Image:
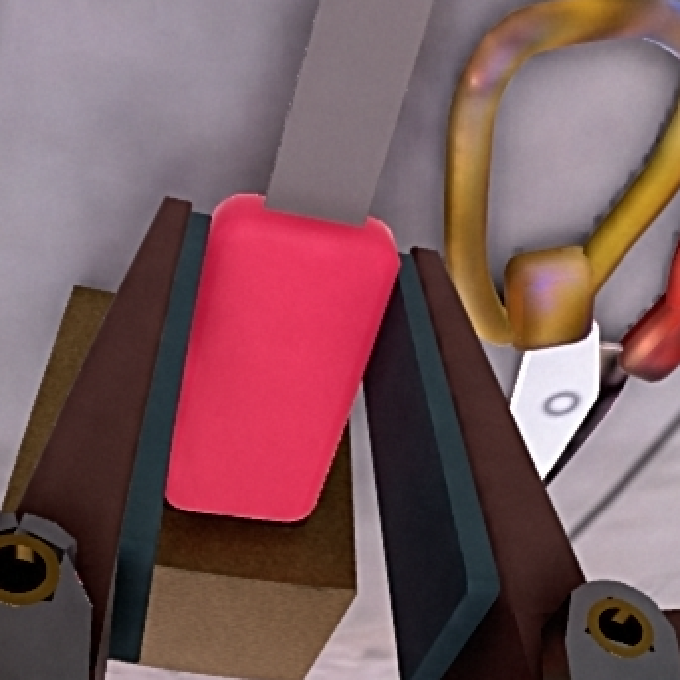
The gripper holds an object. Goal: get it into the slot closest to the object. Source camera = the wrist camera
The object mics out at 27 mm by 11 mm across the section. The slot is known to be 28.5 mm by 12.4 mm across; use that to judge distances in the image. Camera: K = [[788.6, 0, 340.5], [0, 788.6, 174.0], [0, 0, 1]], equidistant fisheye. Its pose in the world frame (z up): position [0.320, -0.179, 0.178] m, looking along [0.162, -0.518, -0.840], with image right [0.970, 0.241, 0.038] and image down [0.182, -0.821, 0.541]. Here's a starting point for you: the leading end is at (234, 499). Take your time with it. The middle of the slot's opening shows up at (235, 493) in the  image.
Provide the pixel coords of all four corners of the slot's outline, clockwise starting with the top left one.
(165, 455), (309, 477), (309, 530), (157, 508)
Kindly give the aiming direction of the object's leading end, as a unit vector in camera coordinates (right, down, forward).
[-0.26, 0.89, 0.38]
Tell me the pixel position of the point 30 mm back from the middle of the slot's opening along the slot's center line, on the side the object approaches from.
(263, 393)
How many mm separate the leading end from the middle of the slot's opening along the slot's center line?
7 mm
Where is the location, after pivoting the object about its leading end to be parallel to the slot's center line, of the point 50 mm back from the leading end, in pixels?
(290, 295)
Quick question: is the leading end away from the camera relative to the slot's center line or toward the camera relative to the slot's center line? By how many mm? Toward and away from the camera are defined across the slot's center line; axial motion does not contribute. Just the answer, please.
Toward, 7 mm
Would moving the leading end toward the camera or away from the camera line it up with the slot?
Away
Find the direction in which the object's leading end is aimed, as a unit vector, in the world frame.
[-0.03, -0.99, 0.15]
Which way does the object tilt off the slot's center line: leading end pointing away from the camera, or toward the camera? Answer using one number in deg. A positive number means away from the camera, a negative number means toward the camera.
-9
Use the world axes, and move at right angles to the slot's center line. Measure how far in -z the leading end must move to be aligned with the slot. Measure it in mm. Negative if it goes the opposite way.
6
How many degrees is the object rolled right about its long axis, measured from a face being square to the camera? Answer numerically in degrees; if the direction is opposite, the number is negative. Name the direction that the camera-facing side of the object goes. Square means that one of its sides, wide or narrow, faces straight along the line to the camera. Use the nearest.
12
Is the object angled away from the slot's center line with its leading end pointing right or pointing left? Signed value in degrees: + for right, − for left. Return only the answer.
0
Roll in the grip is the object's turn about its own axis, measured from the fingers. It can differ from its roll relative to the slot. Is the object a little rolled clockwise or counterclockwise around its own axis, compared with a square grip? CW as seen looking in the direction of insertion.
Counterclockwise
